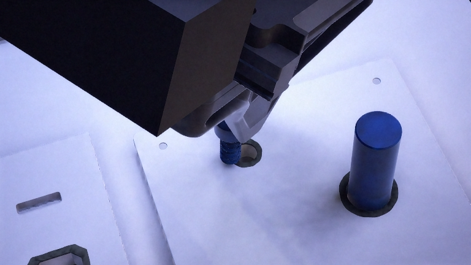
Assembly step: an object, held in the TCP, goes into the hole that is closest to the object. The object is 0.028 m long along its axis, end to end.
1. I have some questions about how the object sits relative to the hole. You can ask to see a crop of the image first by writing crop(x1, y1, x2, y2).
crop(170, 90, 270, 190)
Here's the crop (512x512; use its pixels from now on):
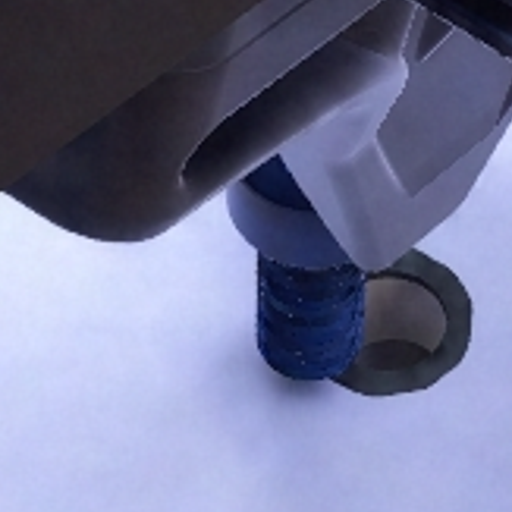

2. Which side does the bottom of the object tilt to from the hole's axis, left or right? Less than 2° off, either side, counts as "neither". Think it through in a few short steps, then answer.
Bottom at [309, 339]
10 mm back along its center line: [311, 270]
If it were straight, that would be at [303, 267]
The difference has a component of 7.7 px right
At about 13.62 px/mm, that's 7.7 / 13.62 = 0.6 mm
Its top leans asin(0.6 / 10) = 3° that way, so its bottom points left
Answer: left

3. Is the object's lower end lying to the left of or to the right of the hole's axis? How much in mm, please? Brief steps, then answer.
Bottom at [309, 339], hole at [387, 320]
Gap along the axis ≈ 0.7 mm
Pushed straight in, it lands at [310, 344]
Its miss has a component of 79.0 px left
Scale that way ≈ 13.27 px/mm
Offset = 79.0 / 13.27 = 6.0 mm
Answer: left, 6.0 mm

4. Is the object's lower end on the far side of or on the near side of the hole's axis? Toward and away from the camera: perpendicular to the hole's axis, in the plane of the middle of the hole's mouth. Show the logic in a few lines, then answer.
Bottom at [309, 339], hole at [387, 320]
Gap along the axis ≈ 0.7 mm
Pushed straight in, it lands at [310, 344]
Its miss has a component of 18.6 px to the near side
Scale that way ≈ 11.26 px/mm
Offset = 18.6 / 11.26 = 1.7 mm
Answer: near side

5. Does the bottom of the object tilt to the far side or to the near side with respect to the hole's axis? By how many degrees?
far side, 1°

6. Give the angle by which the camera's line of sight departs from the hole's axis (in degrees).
32°

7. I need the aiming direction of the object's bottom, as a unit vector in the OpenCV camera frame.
[-0.02, 0.53, 0.85]

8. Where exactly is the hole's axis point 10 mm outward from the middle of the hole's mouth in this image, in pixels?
[383, 248]

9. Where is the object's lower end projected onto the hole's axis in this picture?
[387, 314]
